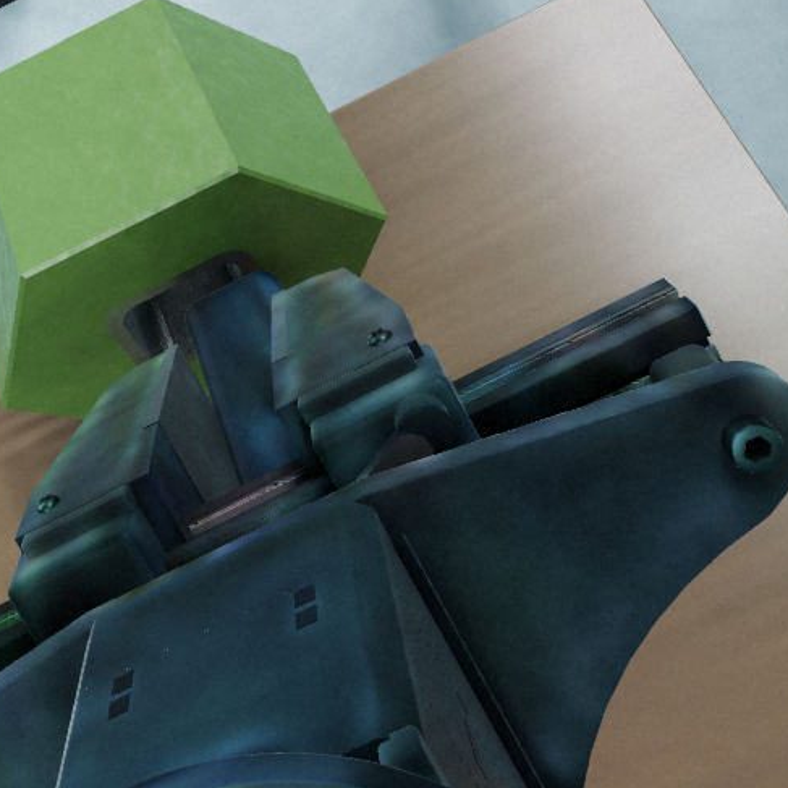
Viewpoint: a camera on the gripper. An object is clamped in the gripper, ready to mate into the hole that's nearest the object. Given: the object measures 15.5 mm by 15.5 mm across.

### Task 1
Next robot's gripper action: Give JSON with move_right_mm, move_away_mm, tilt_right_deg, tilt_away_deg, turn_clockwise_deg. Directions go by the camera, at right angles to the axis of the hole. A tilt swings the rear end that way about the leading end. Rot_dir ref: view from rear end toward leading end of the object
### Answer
{"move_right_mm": -6.9, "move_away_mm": 2.8, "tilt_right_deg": 3, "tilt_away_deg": 6, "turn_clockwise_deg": 3}
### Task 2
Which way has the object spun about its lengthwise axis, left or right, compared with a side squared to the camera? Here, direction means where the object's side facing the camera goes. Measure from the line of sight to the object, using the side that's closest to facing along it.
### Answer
left
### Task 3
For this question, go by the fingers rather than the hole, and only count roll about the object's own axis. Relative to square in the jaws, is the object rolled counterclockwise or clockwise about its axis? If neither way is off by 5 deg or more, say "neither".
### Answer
neither
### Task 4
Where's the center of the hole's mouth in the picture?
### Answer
(194, 315)
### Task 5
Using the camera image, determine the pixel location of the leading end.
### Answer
(239, 305)
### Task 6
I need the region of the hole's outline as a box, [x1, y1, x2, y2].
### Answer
[115, 256, 268, 369]
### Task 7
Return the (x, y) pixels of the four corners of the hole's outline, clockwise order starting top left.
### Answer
(115, 315), (233, 256), (268, 314), (158, 369)
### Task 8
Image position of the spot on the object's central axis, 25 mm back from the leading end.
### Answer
(290, 441)
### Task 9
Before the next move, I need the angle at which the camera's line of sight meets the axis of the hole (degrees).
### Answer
59 deg
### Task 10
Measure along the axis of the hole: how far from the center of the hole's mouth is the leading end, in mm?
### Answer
3.2 mm
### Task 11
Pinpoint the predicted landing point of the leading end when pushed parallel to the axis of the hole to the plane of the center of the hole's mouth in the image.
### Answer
(231, 288)
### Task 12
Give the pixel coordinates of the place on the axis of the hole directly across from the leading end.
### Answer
(201, 331)
